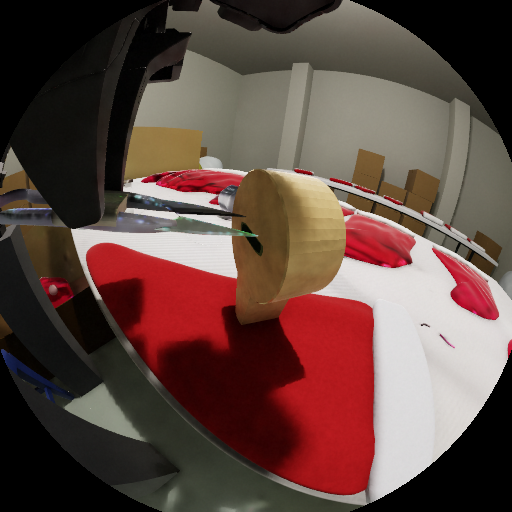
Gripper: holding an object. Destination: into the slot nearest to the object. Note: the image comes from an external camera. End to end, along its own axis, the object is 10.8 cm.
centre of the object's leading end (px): (254,226)
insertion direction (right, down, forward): [0.91, -0.09, 0.40]
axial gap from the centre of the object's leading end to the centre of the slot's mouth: 0.1 cm
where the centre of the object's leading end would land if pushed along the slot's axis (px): (256,226)
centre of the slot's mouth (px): (250,236)
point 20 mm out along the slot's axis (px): (202,239)

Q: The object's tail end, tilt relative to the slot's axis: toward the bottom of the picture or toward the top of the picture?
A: up

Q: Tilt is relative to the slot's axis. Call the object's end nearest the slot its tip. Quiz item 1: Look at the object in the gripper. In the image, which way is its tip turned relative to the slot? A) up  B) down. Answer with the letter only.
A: B
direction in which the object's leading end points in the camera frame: [0.84, 0.06, 0.53]

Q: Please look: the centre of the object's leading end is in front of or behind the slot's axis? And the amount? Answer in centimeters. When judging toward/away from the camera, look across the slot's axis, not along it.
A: in front, 0.7 cm

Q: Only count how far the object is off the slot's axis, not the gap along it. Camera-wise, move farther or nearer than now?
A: Farther

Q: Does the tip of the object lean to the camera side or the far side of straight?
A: It leans to the far side, by 8°.

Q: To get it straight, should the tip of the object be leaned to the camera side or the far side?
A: Lean it 8° to the camera side.
